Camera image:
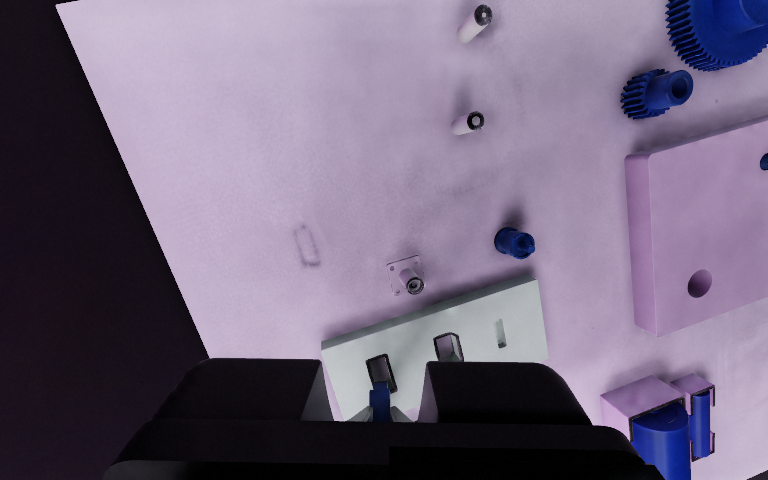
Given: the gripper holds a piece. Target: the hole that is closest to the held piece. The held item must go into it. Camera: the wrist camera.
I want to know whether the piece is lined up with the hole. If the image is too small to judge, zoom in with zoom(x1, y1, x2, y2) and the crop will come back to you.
zoom(340, 310, 470, 440)
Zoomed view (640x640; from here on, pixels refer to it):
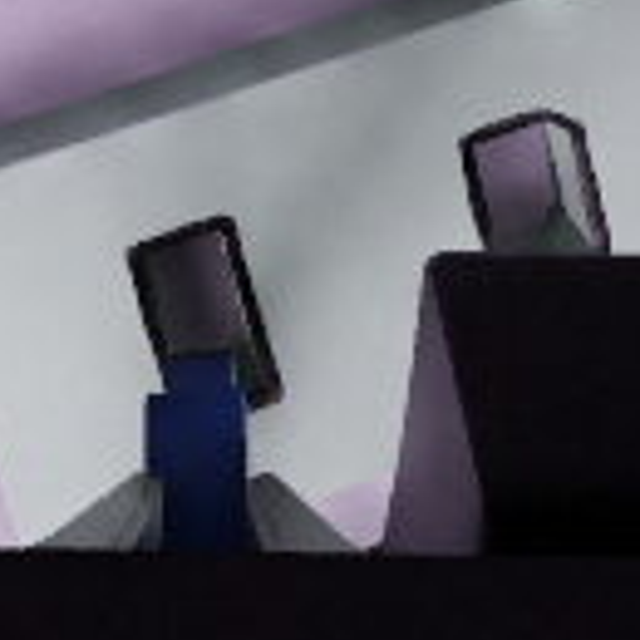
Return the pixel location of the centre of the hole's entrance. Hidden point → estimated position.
[205, 325]
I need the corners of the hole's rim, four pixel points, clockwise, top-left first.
[139, 256], [221, 228], [268, 393], [189, 421]
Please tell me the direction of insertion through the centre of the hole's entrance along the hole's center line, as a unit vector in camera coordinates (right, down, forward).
[-0.19, -0.20, 0.96]
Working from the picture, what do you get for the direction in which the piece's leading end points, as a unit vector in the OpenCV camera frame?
[0.02, -0.12, 0.99]
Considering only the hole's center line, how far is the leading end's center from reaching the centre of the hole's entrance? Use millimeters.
5 mm
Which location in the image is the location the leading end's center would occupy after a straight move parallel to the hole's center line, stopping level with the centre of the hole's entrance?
[200, 403]
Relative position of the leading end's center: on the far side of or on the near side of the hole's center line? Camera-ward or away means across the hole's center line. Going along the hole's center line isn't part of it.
far side
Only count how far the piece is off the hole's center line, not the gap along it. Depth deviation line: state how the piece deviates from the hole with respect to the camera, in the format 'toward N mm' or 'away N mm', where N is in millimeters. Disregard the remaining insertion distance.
away 9 mm
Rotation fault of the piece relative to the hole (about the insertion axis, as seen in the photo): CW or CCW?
CW
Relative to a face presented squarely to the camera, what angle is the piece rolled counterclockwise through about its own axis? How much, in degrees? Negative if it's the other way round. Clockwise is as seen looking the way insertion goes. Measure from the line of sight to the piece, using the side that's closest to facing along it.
8
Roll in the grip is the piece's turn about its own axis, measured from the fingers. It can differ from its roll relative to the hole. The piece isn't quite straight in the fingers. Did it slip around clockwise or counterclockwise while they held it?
It slipped around counterclockwise, 7 degrees.
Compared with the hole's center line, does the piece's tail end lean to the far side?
no
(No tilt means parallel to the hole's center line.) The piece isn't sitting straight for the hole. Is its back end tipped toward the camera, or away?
Toward
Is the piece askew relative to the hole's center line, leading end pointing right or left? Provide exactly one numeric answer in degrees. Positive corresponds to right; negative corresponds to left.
10
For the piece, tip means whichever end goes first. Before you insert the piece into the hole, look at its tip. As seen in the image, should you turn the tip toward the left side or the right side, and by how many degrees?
The left side, 10 degrees
